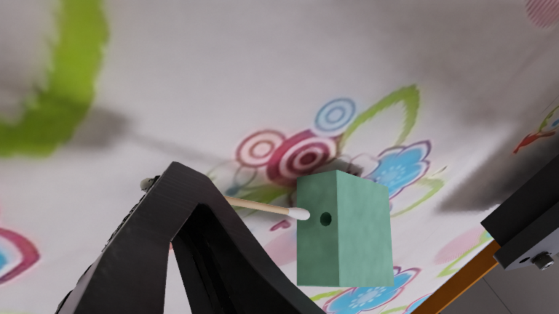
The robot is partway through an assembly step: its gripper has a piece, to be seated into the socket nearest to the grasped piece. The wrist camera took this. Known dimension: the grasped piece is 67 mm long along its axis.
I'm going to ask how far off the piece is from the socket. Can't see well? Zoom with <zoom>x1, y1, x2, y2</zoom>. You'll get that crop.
<zoom>230, 170, 340, 280</zoom>
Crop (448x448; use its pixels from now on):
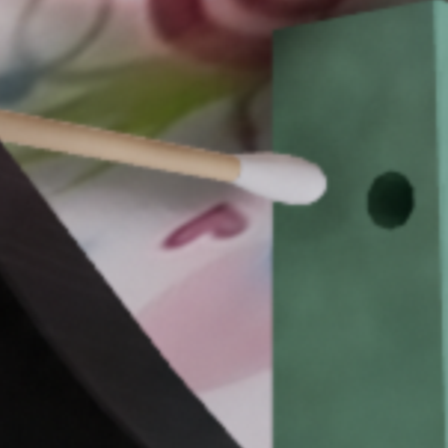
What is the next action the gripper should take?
Move the piece 3 mm toward the viewer. Then slide it straight in.
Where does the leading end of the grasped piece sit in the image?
(320, 185)
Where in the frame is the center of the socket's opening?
(390, 200)
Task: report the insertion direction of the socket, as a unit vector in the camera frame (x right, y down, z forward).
[0.67, 0.21, 0.71]
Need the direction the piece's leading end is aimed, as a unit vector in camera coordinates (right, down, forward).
[0.66, 0.22, 0.72]
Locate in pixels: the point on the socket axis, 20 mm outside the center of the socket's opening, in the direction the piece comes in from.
(244, 173)
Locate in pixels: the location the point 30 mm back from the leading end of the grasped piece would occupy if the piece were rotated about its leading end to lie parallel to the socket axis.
(72, 139)
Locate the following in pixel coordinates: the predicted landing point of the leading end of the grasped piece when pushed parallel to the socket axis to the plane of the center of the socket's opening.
(365, 193)
